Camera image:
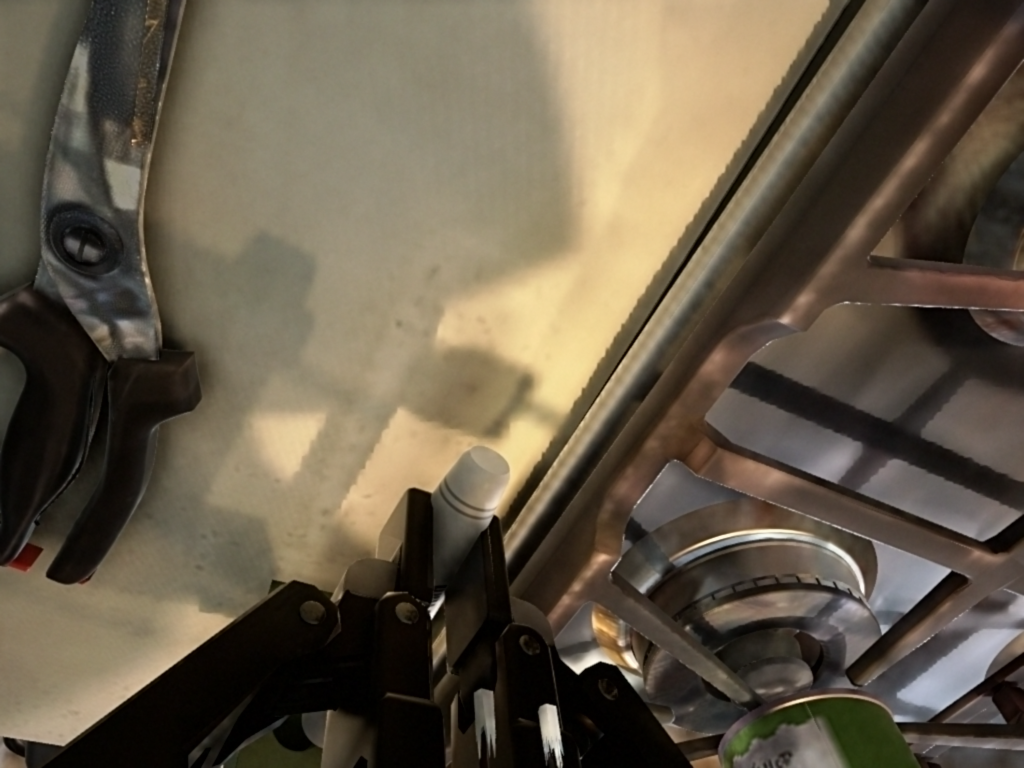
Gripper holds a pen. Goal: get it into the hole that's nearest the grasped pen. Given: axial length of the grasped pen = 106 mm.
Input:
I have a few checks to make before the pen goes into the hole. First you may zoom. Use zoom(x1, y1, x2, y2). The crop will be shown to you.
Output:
zoom(210, 588, 390, 768)
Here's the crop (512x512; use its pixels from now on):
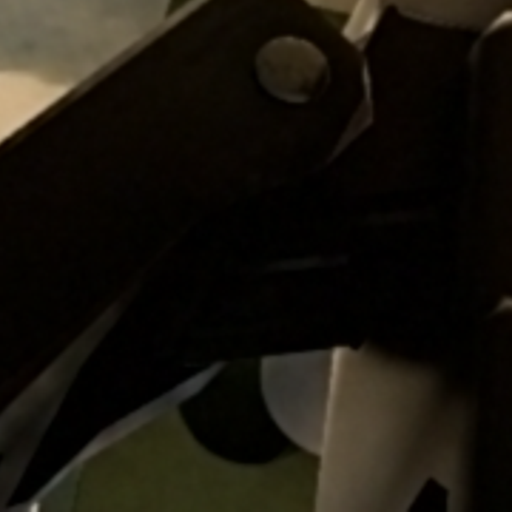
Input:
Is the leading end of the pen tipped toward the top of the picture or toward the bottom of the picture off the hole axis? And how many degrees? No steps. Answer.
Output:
27° down
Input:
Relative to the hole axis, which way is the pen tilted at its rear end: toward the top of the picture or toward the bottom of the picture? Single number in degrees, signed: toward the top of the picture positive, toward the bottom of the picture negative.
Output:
27
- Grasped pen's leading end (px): x=342, y=380
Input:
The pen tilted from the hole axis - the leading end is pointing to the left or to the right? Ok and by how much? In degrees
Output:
6° left
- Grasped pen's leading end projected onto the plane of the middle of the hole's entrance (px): x=327, y=388
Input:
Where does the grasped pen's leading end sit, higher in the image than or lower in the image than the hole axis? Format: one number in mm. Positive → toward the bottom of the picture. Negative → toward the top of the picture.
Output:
2
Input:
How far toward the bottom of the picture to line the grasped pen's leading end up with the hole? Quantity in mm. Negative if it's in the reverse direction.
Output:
-2
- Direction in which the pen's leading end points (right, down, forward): [-0.47, 0.80, 0.37]
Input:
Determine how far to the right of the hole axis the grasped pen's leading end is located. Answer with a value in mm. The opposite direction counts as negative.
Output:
7
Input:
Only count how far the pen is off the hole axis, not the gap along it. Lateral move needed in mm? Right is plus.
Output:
-7 mm
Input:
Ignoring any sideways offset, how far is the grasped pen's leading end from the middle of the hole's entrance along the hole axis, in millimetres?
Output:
Can't tell exactly from nearly end-on: roughly 0 to 13 mm. A look from the side would settle it.
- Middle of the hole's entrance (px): x=265, y=365
